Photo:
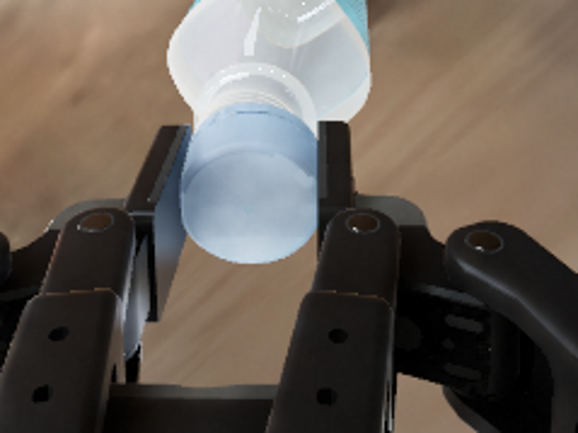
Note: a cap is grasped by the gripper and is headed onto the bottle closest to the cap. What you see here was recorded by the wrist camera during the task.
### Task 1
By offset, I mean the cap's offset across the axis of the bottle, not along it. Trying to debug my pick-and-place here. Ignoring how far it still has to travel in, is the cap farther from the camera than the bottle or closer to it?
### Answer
Closer

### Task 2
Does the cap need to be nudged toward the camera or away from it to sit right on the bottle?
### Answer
Away from it

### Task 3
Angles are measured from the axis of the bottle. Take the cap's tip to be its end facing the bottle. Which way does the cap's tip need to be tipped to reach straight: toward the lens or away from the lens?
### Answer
Away from the lens, by 4°.

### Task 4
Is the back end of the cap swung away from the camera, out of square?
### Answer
Yes

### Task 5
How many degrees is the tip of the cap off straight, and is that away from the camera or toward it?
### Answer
4°, toward the camera

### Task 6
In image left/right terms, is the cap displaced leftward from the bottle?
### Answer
No

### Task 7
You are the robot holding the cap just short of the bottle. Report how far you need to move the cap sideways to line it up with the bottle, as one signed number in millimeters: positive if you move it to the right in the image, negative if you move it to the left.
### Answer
-2.4 mm

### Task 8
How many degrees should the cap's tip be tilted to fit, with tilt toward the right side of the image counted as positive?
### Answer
5°
